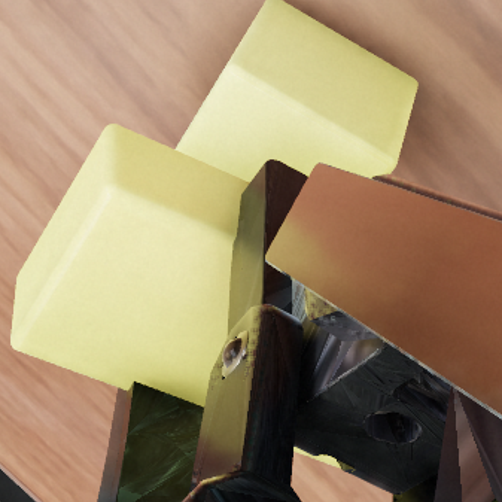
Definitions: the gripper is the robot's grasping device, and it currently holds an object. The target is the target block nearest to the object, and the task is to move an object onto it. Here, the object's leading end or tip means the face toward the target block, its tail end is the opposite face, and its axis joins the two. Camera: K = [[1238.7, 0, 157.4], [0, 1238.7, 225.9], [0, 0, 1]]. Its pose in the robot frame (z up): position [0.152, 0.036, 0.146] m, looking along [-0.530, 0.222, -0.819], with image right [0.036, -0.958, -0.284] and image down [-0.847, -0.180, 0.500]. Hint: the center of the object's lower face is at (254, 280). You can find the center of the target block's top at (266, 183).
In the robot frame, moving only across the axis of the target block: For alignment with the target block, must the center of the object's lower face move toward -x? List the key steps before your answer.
Move to the right ≈ -3.9 mm, along [-0.26, -0.97, 0.00]
Move away from the viewer ≈ -3.3 mm, along [-0.97, 0.26, 0.00]
x: -3.9 × -0.26 + -3.3 × -0.97 = 4.2 mm
Answer: no

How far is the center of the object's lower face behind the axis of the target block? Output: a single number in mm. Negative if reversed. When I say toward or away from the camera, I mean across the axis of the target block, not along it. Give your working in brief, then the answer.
Leading end at (254, 280), target block at (266, 183)
Gap along the axis ≈ 20.1 mm
Pushed straight on, it lands at (282, 210)
Its miss has a component of 18.4 px away from the viewer
Scale that way ≈ 5.6 px/mm
Offset = 18.4 / 5.6 = 3.3 mm
Answer: +3.3

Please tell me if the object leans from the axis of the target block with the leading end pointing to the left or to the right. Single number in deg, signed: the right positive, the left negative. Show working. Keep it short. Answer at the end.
Leading end at (254, 280)
10 mm back along its center line: (261, 326)
If it were straight, that would be at (237, 320)
The difference has a component of 24.6 px to the right
At about 7.53 px/mm, that's 24.6 / 7.53 = 3.3 mm
Its tail end leans asin(3.3 / 10) = 19° that way, so its leading end points to the left
Answer: -19

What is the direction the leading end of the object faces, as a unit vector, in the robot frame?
[0.06, 0.32, -0.94]

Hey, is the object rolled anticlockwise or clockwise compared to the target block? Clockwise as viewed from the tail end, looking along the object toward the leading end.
clockwise

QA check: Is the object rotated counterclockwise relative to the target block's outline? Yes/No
No

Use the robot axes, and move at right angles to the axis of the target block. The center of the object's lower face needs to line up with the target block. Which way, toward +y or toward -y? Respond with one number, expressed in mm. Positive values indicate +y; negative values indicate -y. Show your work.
Move to the right ≈ -3.9 mm, along [-0.26, -0.97, 0.00]
Move away from the viewer ≈ -3.3 mm, along [-0.97, 0.26, 0.00]
y: -3.9 × -0.97 + -3.3 × 0.26 = 2.9 mm
Answer: +2.9

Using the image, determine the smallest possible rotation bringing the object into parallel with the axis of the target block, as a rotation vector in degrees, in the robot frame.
[-19, 4, 0]
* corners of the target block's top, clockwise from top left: (228, 59), (400, 164), (301, 296), (142, 199)
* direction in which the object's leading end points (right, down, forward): [-0.04, -0.58, 0.81]
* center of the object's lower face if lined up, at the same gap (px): (235, 251)
